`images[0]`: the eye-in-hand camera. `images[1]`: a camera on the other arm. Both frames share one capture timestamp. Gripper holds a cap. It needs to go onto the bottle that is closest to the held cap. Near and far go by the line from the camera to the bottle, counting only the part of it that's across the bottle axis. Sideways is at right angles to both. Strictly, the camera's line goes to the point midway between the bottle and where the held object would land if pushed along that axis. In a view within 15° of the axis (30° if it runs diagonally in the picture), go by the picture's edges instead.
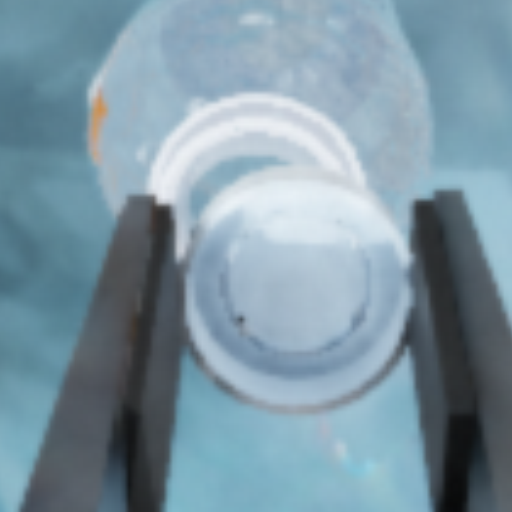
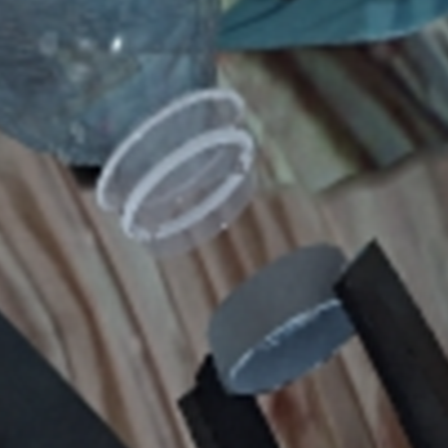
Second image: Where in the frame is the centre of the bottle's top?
[203, 214]

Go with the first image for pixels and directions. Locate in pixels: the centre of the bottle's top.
[254, 227]

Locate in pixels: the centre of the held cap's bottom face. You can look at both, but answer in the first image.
[296, 275]

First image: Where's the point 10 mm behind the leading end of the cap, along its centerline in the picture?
[296, 295]

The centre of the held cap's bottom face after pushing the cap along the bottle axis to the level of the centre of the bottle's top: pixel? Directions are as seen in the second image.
[225, 193]

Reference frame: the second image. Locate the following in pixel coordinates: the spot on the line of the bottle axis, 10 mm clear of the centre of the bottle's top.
[223, 256]

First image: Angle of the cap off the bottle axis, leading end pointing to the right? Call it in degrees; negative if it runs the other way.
0.6

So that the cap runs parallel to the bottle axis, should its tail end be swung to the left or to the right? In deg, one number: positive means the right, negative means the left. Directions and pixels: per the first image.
0.6

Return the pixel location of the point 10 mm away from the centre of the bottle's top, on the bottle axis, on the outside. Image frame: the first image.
[253, 247]

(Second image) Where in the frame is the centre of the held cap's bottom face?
[275, 294]

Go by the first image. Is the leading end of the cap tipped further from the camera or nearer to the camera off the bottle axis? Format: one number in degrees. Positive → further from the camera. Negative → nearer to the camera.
5.2

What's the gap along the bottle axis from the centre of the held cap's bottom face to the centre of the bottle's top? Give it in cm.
2.34 cm

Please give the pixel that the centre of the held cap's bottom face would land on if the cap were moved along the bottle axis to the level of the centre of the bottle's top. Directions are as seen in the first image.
[296, 225]

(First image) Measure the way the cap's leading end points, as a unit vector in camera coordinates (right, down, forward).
[0.00, -0.17, 0.99]
